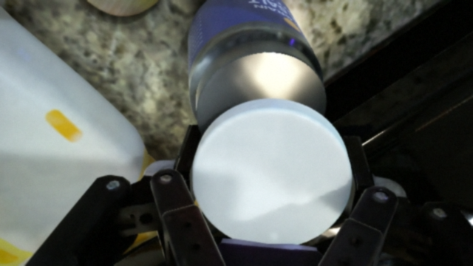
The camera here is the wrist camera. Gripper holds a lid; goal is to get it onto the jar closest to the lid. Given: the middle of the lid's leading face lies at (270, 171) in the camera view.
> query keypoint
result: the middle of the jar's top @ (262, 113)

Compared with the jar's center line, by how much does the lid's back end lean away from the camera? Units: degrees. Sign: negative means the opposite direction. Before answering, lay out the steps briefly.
If it were straight, the lid would be seen about 44° from end-on
It's seen about 30° from end-on
Its back end leans 44 - 30 = 14° closer to the camera, so its leading end points farther from the camera
Answer: -14
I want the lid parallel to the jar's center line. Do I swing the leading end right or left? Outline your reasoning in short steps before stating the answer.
Leading end at (270, 171)
10 mm back along its center line: (270, 183)
If it were straight, that would be at (275, 187)
The difference has a component of 3.1 px left
At about 2.46 px/mm, that's 3.1 / 2.46 = 1.3 mm
Its back end leans asin(1.3 / 10) = 7° that way, so its leading end points right
Answer: Left
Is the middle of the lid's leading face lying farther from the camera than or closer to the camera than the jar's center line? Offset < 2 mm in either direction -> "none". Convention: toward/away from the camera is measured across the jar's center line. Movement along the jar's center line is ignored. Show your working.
Leading end at (270, 171), jar at (262, 113)
Gap along the axis ≈ 18.1 mm
Pushed straight on, it lands at (263, 145)
Its miss has a component of 30.4 px farther from the camera
Scale that way ≈ 1.76 px/mm
Offset = 30.4 / 1.76 = 17.3 mm
Answer: Farther
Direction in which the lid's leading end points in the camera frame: [0.08, -0.41, 0.91]
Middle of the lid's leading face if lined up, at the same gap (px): (270, 138)
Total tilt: 17°
